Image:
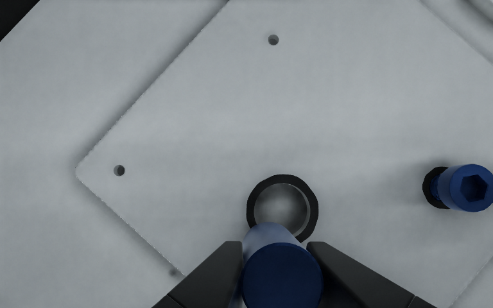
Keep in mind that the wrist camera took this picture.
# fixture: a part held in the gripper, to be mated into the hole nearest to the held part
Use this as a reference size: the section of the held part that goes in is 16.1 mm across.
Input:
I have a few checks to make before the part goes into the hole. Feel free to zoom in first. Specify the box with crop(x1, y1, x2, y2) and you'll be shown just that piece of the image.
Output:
crop(160, 118, 350, 308)
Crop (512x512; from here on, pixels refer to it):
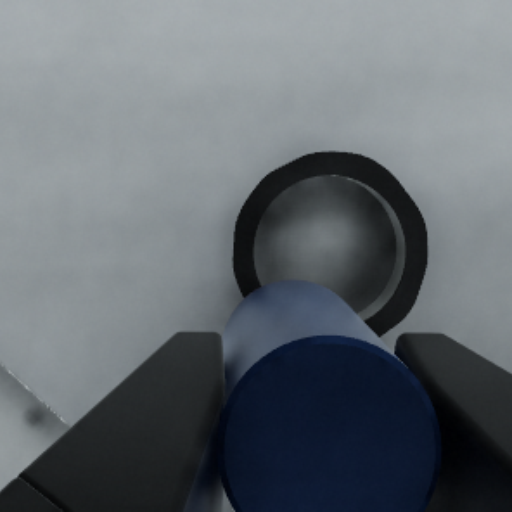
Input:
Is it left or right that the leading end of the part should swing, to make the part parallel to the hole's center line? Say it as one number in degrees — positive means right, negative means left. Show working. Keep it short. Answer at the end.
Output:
Leading end at (292, 352)
30 mm back along its center line: (310, 398)
If it were straight, that would be at (314, 400)
The difference has a component of 4.0 px left
At about 11.55 px/mm, that's 4.0 / 11.55 = 0.3 mm
Its tail end leans asin(0.3 / 30) = 1° that way, so its leading end points right
=> -1
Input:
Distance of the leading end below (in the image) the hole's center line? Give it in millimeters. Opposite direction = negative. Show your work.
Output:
Leading end at (292, 352), hole at (330, 252)
Gap along the axis ≈ 0.2 mm
Pushed straight in, it lands at (292, 351)
Its miss has a component of 99.7 px down in the image
Scale that way ≈ 9.08 px/mm
Offset = 99.7 / 9.08 = 11.0 mm
=> 11.0
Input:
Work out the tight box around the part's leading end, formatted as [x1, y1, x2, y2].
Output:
[221, 279, 364, 425]
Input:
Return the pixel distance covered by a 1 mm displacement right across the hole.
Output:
9.0
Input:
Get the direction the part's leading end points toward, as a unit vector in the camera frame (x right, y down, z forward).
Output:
[0.00, 0.07, 1.00]
